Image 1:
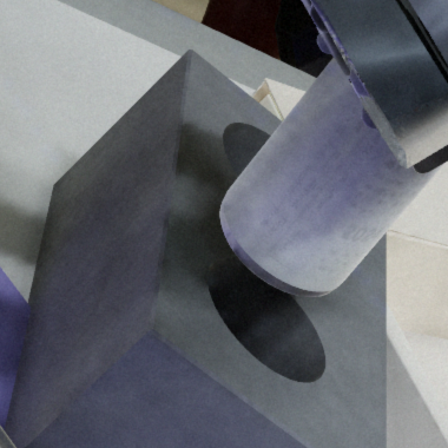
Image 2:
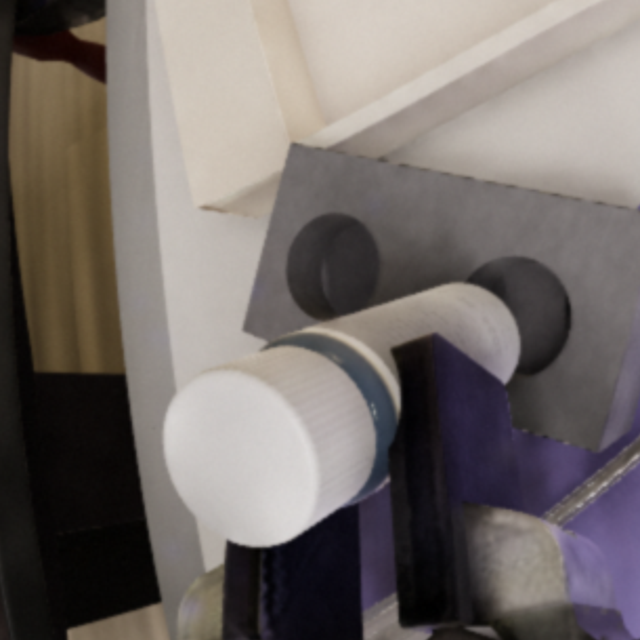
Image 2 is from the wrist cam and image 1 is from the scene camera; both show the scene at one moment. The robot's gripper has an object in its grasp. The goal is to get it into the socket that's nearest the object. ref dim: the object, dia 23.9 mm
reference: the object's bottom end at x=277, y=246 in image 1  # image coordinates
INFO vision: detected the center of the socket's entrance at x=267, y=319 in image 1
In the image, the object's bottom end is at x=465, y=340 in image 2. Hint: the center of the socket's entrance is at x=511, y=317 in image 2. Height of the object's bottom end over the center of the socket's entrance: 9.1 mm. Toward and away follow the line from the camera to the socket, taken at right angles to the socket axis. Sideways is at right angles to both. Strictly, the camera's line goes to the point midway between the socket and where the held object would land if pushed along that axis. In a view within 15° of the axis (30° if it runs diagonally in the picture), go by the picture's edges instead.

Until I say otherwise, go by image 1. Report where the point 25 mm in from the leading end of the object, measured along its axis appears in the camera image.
x=361, y=144
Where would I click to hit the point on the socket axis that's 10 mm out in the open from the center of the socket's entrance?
x=308, y=282
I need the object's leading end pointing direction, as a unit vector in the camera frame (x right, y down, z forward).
[-0.57, 0.63, 0.53]
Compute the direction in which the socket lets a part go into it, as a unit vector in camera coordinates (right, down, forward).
[-0.69, 0.61, 0.39]
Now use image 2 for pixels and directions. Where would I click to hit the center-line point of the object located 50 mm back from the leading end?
x=349, y=403
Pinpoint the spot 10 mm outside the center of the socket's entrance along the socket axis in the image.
x=494, y=316
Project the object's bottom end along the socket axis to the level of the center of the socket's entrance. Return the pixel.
x=481, y=340
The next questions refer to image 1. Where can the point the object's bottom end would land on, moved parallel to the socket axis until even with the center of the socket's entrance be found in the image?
x=240, y=281
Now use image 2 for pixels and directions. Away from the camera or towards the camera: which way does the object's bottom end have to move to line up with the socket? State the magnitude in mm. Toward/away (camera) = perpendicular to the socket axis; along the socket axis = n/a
Towards, 6.4 mm
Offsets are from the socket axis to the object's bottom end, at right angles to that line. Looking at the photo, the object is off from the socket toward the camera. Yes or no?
No
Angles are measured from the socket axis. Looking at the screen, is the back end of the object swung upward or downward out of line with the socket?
downward
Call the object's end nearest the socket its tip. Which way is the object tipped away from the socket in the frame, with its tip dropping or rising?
rising
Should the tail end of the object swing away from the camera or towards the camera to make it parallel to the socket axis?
Away
